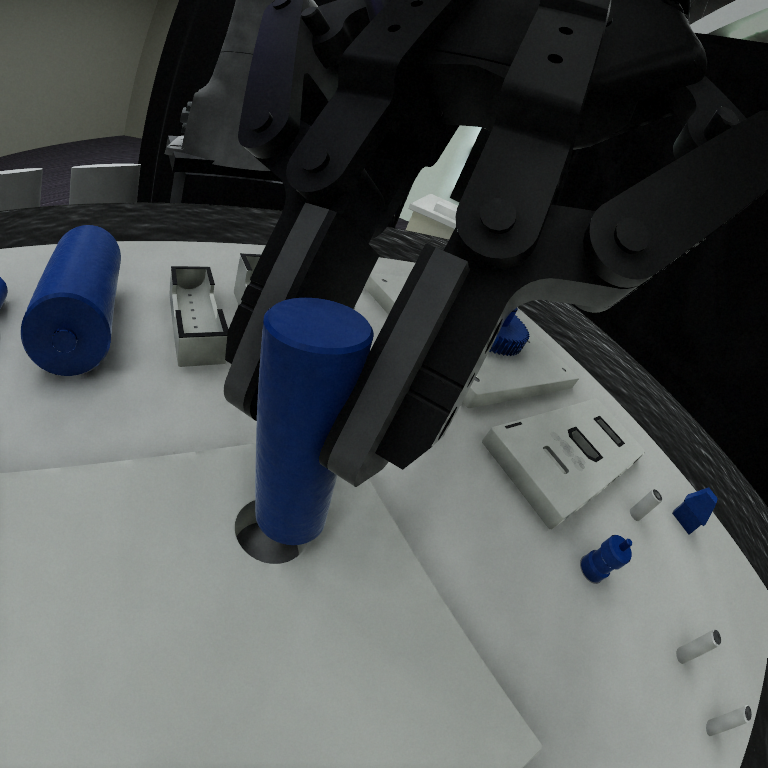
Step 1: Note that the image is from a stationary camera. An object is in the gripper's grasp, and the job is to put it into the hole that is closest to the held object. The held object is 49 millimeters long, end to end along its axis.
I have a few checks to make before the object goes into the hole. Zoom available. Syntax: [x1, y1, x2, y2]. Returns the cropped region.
[150, 260, 560, 670]
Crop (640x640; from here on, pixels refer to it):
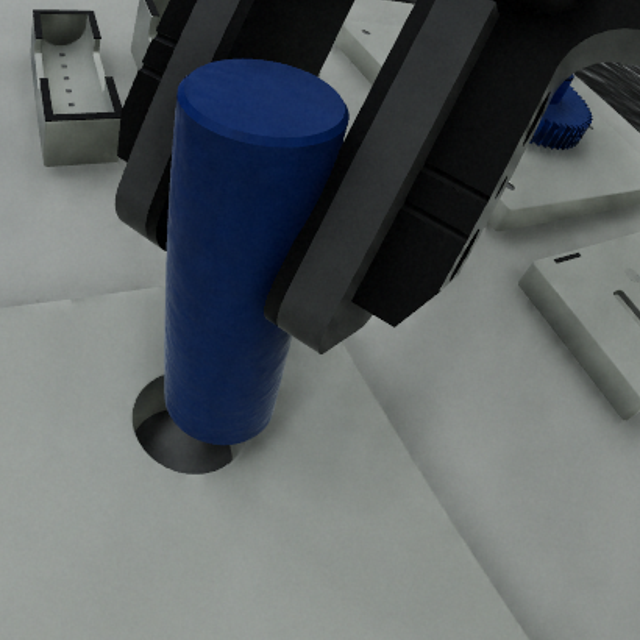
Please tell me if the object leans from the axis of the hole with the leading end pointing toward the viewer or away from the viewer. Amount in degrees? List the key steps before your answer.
If it were straight, the object would be seen about 31° from end-on
It's seen about 33° from end-on
Its upper end leans 33 - 31 = 2° away from the viewer, so its leading end points toward the viewer
Answer: toward, 2 deg
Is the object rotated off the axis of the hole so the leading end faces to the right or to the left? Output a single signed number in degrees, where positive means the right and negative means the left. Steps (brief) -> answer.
Leading end at [219, 399]
30 mm back along its center line: [239, 246]
If it were straight, that would be at [267, 262]
The difference has a component of 31.0 px to the left
At about 9.28 px/mm, that's 31.0 / 9.28 = 3.3 mm
Its upper end leans asin(3.3 / 30) = 6° that way, so its leading end points to the right
Answer: 6
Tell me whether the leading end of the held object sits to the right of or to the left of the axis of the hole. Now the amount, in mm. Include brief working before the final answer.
Leading end at [219, 399], hole at [190, 420]
Gap along the axis ≈ 3.8 mm
Pushed straight in, it lands at [215, 411]
Its miss has a component of 21.6 px to the right
Scale that way ≈ 6.8 px/mm
Offset = 21.6 / 6.8 = 3.2 mm
Answer: right, 3.2 mm
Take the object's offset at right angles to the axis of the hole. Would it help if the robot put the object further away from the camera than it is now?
No
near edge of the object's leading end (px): [206, 445]
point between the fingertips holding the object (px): [272, 219]
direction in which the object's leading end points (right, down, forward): [-0.24, 0.79, 0.56]
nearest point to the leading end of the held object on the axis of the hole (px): [193, 408]
